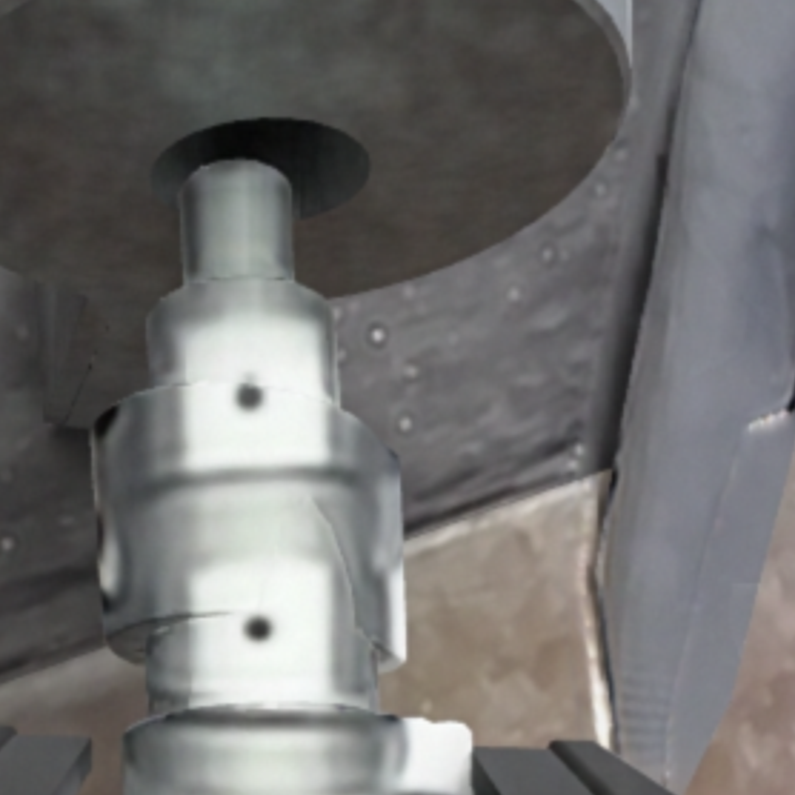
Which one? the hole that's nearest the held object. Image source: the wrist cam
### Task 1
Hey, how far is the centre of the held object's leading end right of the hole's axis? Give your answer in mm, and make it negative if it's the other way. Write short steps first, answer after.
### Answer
Leading end at (235,188), hole at (260,177)
Gap along the axis ≈ 0.5 mm
Pushed straight in, it lands at (234,183)
Its miss has a component of 25.8 px left
Scale that way ≈ 11.24 px/mm
Offset = 25.8 / 11.24 = 2.3 mm
Answer: -2.3
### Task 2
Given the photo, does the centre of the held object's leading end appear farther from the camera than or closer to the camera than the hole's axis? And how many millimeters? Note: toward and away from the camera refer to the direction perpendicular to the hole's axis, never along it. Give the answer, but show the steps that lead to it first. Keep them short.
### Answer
Leading end at (235,188), hole at (260,177)
Gap along the axis ≈ 0.5 mm
Pushed straight in, it lands at (234,183)
Its miss has a component of 3.7 px farther from the camera
Scale that way ≈ 5.59 px/mm
Offset = 3.7 / 5.59 = 0.7 mm
Answer: 0.7 mm farther
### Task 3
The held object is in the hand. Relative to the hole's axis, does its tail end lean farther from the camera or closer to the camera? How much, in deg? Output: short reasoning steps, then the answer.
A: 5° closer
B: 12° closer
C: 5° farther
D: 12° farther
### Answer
If it were straight, the held object would be seen about 66° from end-on
It's seen about 61° from end-on
Its tail end leans 66 - 61 = 5° closer to the camera, so its leading end points farther from the camera
Answer: A
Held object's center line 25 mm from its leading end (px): (245,474)
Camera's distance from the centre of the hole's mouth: 11.8 cm
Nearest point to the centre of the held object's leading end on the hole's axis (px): (260,182)
